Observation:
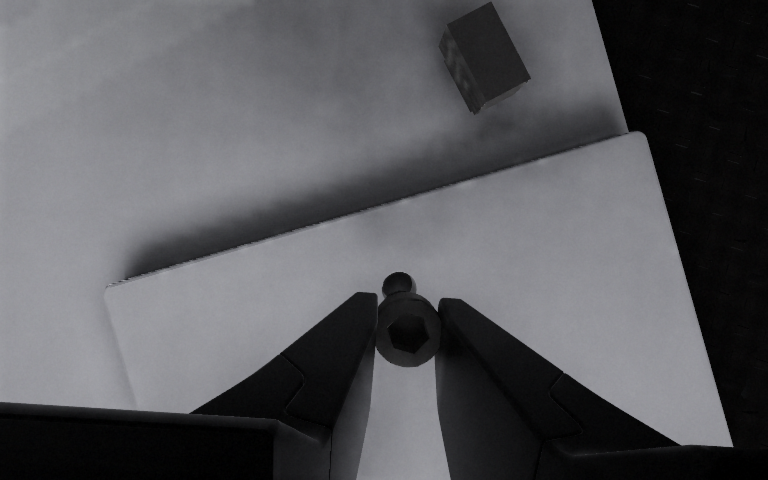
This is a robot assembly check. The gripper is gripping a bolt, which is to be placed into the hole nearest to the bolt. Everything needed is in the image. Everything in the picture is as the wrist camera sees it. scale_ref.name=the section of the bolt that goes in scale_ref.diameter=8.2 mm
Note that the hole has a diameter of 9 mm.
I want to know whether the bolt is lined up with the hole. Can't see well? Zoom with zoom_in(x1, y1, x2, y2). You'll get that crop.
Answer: zoom_in(350, 240, 450, 340)
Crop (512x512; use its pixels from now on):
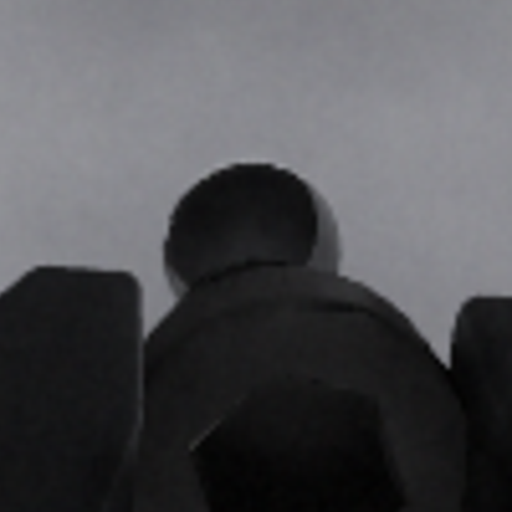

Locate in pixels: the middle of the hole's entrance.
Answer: (252, 250)

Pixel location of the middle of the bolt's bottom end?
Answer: (254, 347)

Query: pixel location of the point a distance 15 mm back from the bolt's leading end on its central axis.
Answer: (275, 407)

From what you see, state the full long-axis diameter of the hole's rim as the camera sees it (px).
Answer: 175

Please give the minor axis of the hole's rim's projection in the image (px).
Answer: 170

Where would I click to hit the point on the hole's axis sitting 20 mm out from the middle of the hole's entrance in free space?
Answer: (277, 296)

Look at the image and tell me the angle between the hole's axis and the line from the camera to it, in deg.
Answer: 7

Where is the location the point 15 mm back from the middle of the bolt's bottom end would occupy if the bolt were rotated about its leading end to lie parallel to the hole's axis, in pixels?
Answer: (276, 399)

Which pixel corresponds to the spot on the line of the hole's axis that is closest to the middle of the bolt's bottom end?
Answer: (276, 293)

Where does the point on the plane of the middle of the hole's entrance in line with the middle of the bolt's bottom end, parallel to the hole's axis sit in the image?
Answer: (233, 297)

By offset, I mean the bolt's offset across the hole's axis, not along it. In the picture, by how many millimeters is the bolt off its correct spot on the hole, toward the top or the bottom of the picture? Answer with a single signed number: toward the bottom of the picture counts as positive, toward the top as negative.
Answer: +2 mm

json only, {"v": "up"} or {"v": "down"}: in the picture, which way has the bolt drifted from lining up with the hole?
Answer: {"v": "down"}

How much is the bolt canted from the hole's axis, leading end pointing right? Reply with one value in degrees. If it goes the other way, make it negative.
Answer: 0

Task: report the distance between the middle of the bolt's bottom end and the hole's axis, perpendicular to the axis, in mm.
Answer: 3
